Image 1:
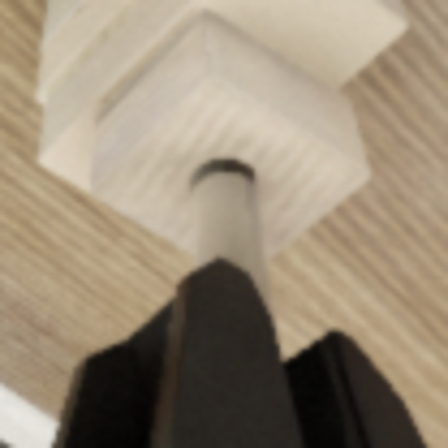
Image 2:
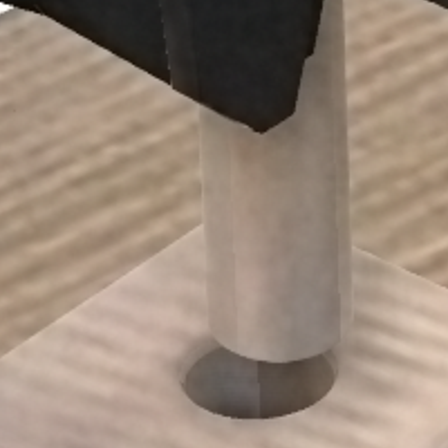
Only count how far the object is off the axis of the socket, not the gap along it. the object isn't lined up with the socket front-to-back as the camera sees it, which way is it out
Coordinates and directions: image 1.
forward, toward the camera
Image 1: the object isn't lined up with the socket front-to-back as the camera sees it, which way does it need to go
back, away from the camera
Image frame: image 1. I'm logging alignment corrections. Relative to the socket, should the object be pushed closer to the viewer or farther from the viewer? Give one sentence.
It should be pushed farther from the viewer.
